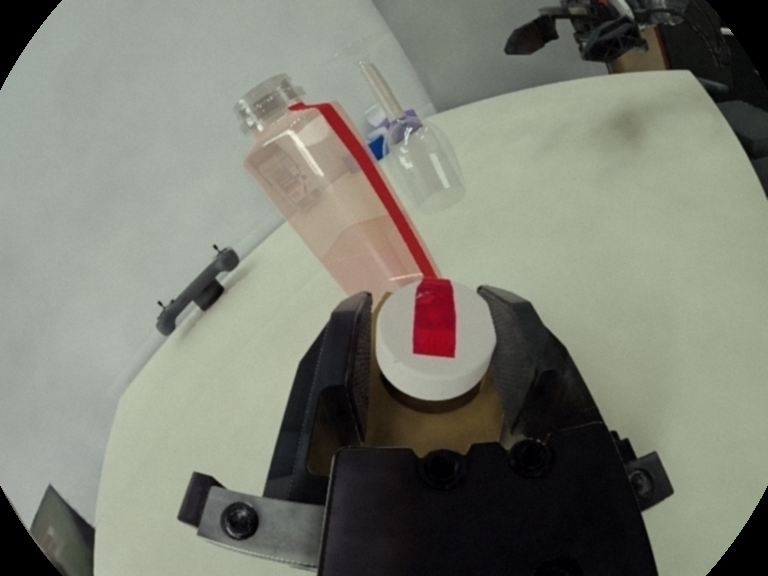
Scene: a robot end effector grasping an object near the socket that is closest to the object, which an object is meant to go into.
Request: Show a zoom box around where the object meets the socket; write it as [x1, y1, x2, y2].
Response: [330, 260, 540, 470]
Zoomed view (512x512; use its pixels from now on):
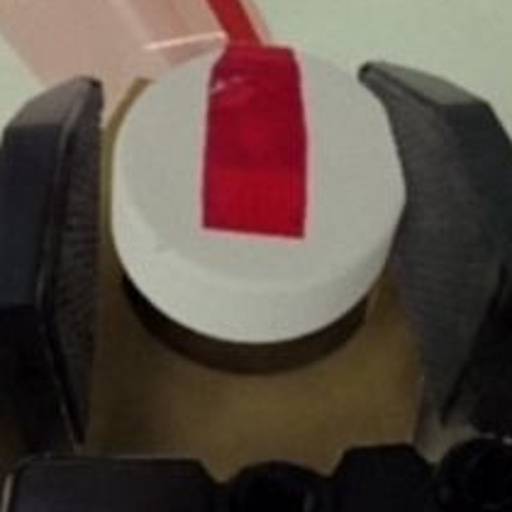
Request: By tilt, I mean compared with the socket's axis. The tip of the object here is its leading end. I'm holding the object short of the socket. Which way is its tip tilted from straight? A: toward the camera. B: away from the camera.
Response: B
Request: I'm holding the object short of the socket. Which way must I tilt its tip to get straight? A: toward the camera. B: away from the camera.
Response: A
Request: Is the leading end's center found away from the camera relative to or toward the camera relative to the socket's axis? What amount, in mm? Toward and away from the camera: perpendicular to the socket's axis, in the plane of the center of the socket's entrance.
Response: Toward, 0.7 mm
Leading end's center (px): (254, 209)
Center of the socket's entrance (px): (252, 255)
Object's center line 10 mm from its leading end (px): (260, 171)
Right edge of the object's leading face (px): (392, 228)
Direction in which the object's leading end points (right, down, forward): [0.06, 0.66, 0.75]
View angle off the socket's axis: 35°
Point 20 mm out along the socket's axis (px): (266, 172)
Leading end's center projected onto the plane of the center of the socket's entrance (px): (246, 257)
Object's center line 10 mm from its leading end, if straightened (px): (261, 163)
